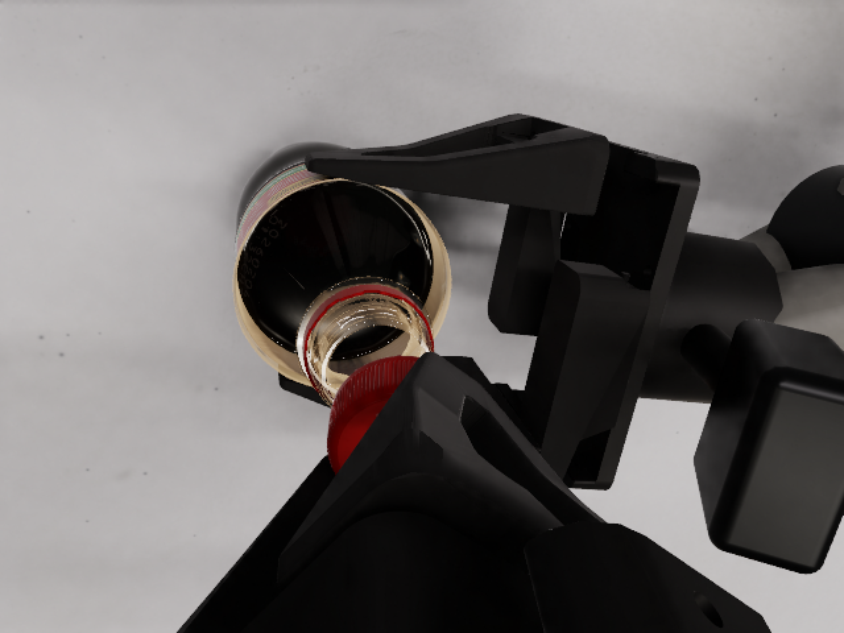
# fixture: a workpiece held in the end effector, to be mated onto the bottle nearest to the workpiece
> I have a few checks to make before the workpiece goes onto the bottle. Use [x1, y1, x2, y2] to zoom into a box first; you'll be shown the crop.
[280, 230, 550, 500]
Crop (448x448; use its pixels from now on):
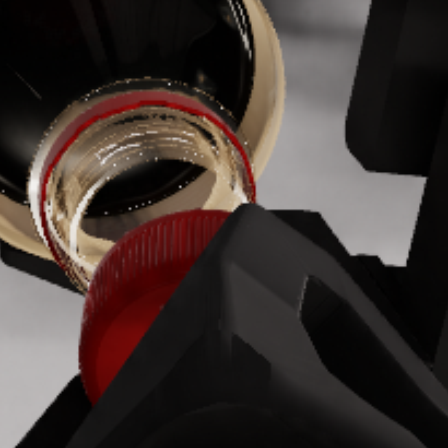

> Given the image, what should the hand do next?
Tilt the workpiece's rear end 12 deg to the right, pivoting on its leading end. Move the workpiece 1.7 mm to the left and 6.7 mm nearer to the camera. Then push it straight on.
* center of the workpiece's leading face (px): (205, 311)
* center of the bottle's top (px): (162, 238)
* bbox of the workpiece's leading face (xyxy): [85, 206, 324, 407]
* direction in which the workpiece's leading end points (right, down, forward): [-0.02, -0.44, 0.90]
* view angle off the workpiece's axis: 34 deg
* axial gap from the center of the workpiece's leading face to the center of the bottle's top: 9.7 mm
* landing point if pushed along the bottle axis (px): (191, 276)
